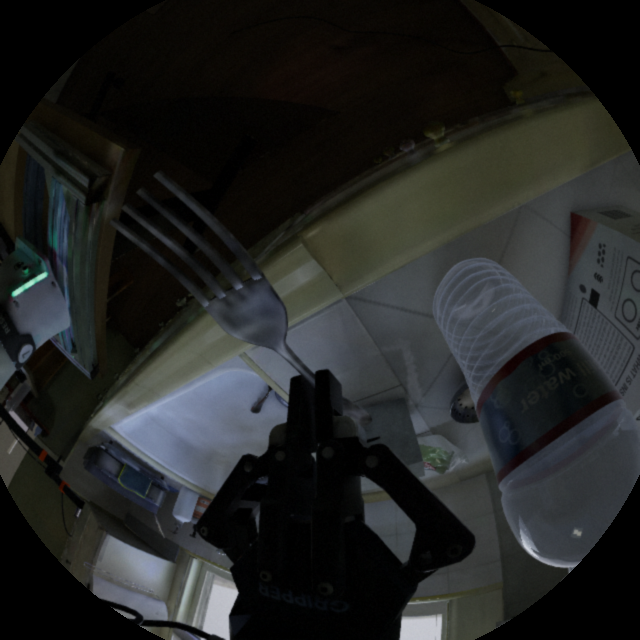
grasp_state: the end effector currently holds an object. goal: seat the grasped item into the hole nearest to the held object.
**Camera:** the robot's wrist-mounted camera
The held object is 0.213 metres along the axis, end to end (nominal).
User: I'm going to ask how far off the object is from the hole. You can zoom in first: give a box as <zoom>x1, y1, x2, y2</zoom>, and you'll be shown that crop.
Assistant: <zoom>320, 360, 420, 460</zoom>
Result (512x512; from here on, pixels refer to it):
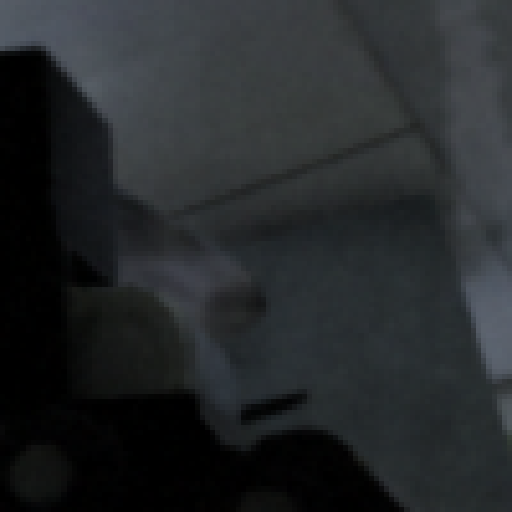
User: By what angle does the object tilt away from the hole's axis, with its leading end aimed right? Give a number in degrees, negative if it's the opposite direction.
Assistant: 8
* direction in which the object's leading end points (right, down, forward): [0.42, 0.61, 0.67]
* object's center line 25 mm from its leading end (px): [182, 295]
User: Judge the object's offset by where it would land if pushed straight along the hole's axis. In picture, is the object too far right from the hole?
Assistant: Yes
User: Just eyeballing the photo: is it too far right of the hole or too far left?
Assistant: It's too far right.
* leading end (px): [227, 337]
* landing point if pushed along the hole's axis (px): [264, 412]
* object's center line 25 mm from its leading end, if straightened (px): [187, 257]
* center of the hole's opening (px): [239, 416]
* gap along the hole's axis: 28.5 mm
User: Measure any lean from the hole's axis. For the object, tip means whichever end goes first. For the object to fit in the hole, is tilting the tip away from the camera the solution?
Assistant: No
